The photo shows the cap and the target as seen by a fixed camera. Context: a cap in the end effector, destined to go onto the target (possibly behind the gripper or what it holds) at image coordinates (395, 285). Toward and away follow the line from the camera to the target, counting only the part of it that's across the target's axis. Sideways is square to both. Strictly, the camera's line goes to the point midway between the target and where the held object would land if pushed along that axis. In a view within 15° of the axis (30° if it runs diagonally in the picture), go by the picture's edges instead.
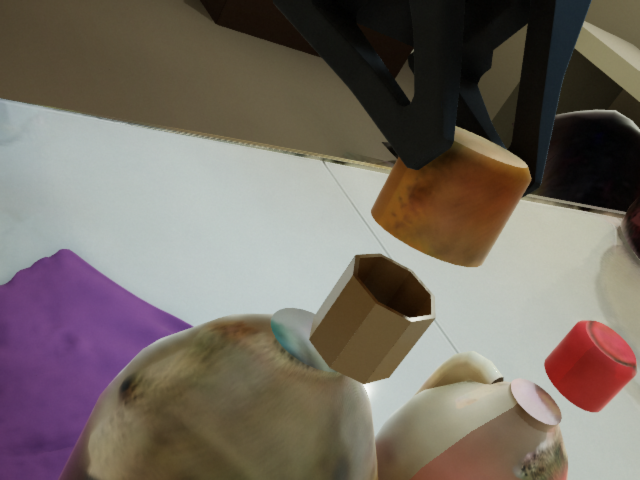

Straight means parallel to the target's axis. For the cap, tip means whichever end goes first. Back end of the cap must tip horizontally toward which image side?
Right
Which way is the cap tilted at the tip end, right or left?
Right
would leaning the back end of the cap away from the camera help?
no
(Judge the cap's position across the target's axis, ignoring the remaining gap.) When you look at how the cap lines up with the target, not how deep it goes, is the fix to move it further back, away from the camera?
No
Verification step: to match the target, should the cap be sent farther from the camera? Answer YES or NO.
NO
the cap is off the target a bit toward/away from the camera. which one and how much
away, 3.5 mm
